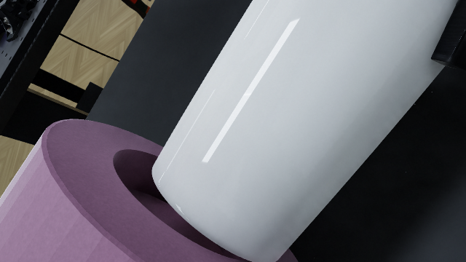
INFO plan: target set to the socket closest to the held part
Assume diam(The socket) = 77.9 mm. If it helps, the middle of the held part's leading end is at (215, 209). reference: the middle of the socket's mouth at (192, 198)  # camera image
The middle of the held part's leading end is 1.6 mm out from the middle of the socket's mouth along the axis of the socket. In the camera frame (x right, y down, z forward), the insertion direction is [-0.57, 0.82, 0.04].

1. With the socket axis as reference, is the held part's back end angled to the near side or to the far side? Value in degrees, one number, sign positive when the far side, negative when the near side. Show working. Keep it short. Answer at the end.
If it were straight, the held part would be seen about 74° from end-on
It's seen about 74° from end-on
Its back end leans 74 - 74 = 0°
Final answer: 0
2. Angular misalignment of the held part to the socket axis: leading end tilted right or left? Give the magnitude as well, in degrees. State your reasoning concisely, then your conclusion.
Leading end at (215, 209)
50 mm back along its center line: (279, 120)
If it were straight, that would be at (277, 119)
The difference has a component of 1.9 px right
At about 2.23 px/mm, that's 1.9 / 2.23 = 0.9 mm
Its back end leans asin(0.9 / 50) = 1° that way, so its leading end points left
Final answer: 1° left
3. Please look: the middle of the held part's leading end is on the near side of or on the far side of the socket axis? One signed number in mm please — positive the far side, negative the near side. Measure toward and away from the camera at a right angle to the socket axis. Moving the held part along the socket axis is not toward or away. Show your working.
Leading end at (215, 209), socket at (192, 198)
Gap along the axis ≈ 1.6 mm
Pushed straight in, it lands at (213, 212)
Its miss has a component of 0.7 px to the far side
Scale that way ≈ 0.66 px/mm
Offset = 0.7 / 0.66 = 1.1 mm
Final answer: 1.1
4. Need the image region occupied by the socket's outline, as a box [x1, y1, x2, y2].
[113, 149, 262, 260]
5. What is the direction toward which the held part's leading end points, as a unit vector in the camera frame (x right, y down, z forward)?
[-0.58, 0.81, 0.04]
